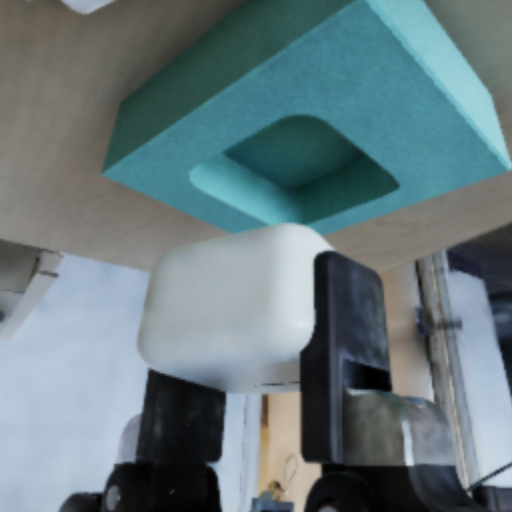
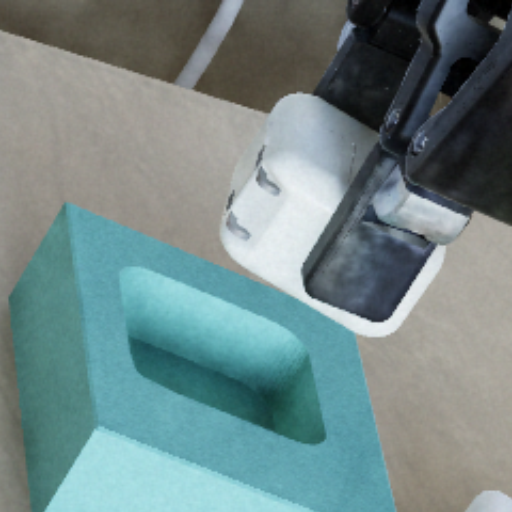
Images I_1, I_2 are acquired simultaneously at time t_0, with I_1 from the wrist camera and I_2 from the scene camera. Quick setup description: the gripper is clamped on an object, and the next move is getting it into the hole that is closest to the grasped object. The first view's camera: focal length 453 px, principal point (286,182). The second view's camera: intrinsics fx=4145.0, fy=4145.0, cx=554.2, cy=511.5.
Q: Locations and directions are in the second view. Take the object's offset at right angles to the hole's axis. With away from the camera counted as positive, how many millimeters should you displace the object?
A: -5.6 mm

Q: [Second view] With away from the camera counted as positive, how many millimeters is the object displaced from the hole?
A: 5.6 mm

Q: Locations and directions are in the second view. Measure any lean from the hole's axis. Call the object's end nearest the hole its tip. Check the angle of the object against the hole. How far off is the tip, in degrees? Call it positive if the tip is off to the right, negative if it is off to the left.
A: -2.1°

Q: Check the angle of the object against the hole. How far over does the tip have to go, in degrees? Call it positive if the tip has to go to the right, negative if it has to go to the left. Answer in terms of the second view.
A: +2.1°

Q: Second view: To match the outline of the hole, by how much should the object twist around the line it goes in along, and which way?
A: Anticlockwise, 13.2°.

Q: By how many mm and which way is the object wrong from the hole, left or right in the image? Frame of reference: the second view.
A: 4.7 mm right

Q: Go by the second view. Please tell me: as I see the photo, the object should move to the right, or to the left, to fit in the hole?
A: To the left
